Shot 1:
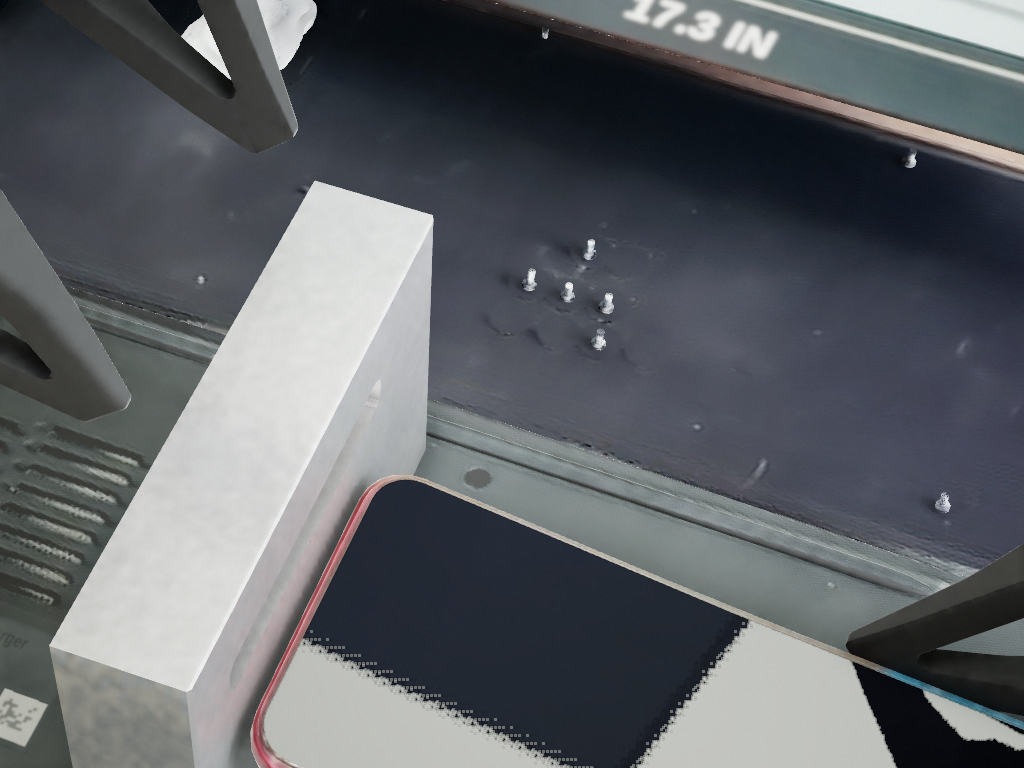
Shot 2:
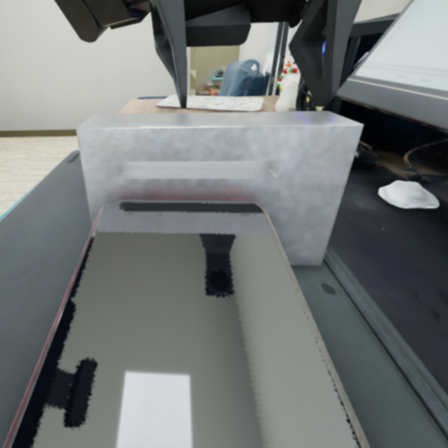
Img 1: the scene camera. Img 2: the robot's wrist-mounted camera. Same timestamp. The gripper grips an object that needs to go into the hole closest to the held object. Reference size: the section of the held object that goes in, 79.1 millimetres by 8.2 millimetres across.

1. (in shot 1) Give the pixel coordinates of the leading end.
(307, 604)
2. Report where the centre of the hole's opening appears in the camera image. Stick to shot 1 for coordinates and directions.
(308, 528)
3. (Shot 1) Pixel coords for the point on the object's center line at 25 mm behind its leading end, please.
(419, 649)
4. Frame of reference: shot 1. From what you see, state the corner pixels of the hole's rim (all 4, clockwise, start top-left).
(380, 372), (380, 400), (230, 698), (228, 672)
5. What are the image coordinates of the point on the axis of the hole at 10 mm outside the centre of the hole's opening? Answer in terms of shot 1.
(354, 543)
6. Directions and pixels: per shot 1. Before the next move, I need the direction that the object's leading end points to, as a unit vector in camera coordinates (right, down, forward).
[-0.93, -0.36, 0.07]
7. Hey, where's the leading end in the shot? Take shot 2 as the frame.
(181, 202)
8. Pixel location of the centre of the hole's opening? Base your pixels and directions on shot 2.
(195, 170)
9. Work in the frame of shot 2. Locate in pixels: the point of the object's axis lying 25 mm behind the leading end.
(183, 241)
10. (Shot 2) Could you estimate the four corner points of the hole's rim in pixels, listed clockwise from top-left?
(112, 161), (282, 160), (279, 178), (114, 178)
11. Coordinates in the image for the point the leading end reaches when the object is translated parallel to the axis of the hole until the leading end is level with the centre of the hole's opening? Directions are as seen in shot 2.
(180, 199)
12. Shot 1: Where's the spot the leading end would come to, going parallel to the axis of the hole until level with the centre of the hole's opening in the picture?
(297, 601)
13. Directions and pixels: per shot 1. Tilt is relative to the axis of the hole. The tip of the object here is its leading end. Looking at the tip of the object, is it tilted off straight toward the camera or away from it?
Toward
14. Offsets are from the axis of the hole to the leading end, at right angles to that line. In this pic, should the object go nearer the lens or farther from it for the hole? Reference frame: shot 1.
Nearer
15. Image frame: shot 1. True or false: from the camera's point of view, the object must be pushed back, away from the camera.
False
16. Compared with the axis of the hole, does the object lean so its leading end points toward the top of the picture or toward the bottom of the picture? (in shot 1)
up
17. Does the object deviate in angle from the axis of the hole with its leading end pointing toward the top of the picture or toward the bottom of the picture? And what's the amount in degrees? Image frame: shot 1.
4° up
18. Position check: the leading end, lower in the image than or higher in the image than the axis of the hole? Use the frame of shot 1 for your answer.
lower
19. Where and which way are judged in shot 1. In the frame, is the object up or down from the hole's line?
It's down from the line in the frame.
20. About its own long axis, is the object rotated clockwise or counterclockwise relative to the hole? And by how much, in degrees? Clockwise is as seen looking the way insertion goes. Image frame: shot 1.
0°
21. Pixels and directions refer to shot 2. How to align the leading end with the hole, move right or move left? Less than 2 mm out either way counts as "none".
right
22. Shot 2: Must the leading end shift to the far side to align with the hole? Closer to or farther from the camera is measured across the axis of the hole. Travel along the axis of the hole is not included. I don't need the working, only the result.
no
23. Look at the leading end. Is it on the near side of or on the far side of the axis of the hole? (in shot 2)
far side
